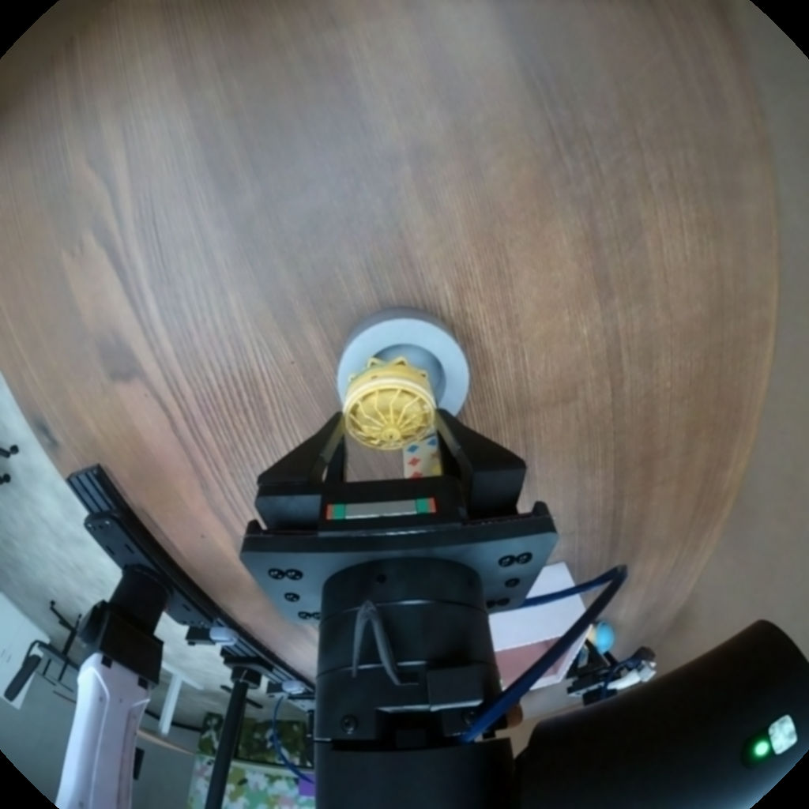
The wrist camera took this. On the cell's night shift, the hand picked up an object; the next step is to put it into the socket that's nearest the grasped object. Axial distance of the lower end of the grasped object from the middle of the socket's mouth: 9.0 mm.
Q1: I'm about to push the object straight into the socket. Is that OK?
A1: Not yet. Swing the object's back end 15 degrees toward the camera, pivoting on its leading end. Shift the object 9.2 mm right and 1.2 mm away from the camera. Then guide it straight in.
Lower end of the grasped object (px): (388, 390)
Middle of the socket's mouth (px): (403, 384)
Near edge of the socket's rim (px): (401, 343)
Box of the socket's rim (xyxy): [360, 343, 446, 421]
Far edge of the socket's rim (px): (406, 421)
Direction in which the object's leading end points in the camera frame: [-0.07, -0.67, 0.74]
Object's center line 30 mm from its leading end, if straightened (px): (389, 415)
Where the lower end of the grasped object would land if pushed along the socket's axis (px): (388, 383)
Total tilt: 15 degrees
